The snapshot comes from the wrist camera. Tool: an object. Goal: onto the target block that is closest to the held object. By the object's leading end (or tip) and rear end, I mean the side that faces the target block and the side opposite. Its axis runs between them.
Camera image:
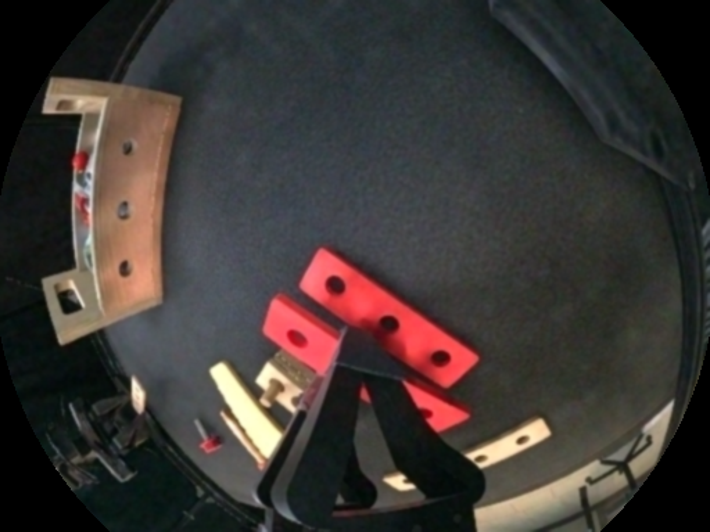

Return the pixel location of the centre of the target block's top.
(388, 324)
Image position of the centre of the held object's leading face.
(368, 371)
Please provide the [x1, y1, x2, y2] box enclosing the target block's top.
[297, 245, 481, 389]
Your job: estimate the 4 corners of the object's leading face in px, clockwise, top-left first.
(281, 287), (472, 406), (434, 426), (268, 325)
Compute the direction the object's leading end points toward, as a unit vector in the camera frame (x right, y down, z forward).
[0.34, -0.43, 0.83]
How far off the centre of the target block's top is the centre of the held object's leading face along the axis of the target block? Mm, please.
27.0 mm
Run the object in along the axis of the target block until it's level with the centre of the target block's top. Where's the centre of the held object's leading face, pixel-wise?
(379, 344)
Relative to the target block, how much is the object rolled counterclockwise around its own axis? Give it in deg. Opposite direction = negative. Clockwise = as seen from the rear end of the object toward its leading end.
0
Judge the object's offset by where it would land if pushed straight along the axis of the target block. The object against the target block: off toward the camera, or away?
away
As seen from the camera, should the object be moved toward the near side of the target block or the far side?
near
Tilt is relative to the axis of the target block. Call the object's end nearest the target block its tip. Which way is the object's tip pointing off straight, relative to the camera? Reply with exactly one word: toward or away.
toward
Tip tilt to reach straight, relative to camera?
13° away from the camera.
